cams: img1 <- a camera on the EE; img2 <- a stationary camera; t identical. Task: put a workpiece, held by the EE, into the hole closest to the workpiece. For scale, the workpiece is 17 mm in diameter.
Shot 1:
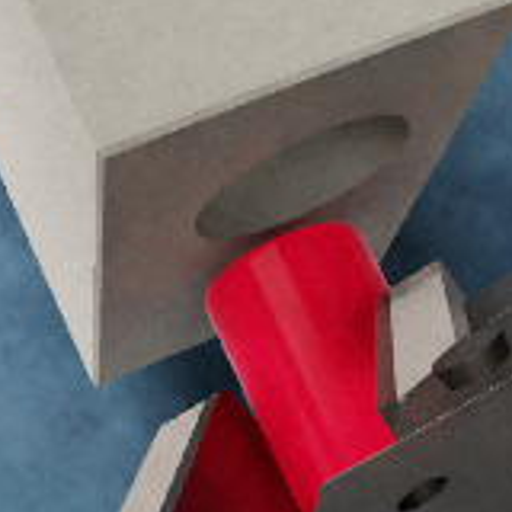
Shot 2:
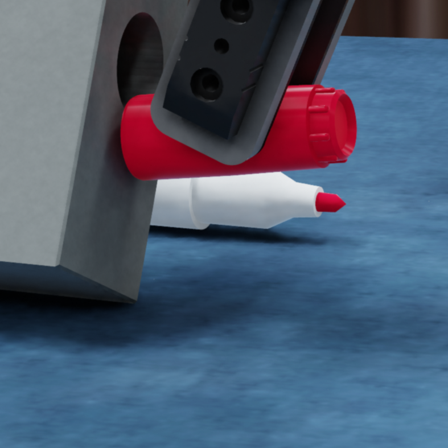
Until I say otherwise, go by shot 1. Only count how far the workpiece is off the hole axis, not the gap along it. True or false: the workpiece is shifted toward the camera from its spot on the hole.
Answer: False

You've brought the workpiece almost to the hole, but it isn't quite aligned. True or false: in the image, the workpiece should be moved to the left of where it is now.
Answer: False

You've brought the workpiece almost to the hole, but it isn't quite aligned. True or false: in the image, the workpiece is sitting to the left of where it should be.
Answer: True

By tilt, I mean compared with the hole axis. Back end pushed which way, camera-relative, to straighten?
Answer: Away from the camera.
